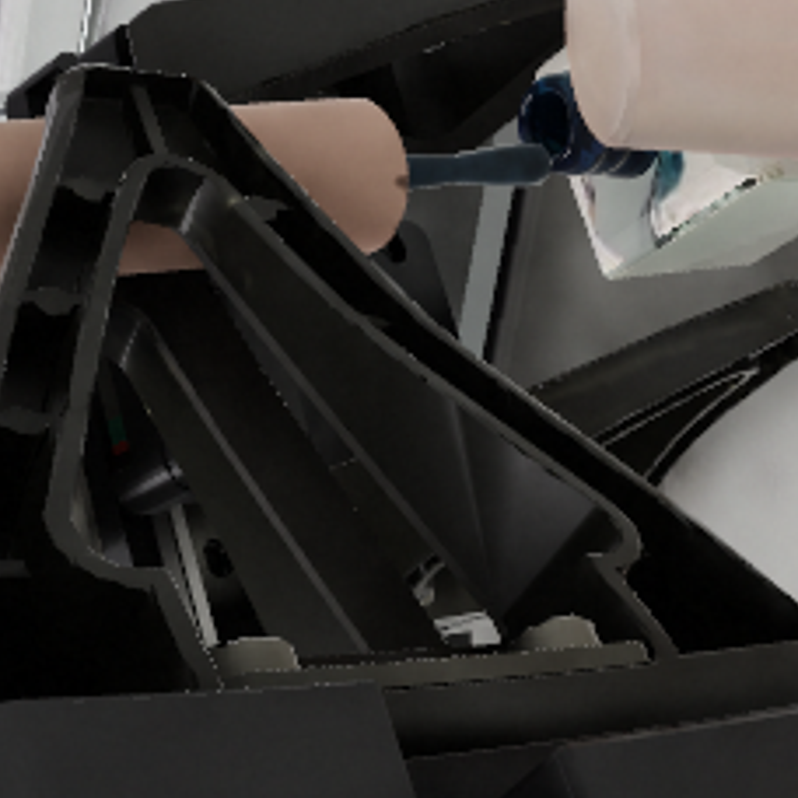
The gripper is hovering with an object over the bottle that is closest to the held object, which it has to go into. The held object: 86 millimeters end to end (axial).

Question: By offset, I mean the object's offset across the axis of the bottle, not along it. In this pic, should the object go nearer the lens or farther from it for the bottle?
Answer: Farther
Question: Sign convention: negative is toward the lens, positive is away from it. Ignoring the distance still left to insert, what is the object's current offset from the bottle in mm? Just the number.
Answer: -5.9
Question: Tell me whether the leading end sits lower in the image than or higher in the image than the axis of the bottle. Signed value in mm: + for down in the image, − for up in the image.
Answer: 4.4
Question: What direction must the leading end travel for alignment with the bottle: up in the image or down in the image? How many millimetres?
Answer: 4.4 mm up
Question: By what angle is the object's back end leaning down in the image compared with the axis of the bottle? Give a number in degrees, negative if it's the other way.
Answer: 0.9
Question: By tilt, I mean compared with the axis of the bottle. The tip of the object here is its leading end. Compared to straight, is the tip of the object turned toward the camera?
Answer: No
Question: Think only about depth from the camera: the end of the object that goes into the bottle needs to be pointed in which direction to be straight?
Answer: Toward the camera
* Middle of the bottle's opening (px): [545, 123]
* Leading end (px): [544, 163]
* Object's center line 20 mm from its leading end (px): [400, 173]
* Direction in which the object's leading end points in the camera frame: [0.76, -0.09, 0.65]
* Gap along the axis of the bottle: 5.2 mm
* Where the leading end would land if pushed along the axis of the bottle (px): [580, 161]
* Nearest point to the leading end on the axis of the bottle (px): [510, 124]
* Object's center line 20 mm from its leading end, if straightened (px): [393, 169]
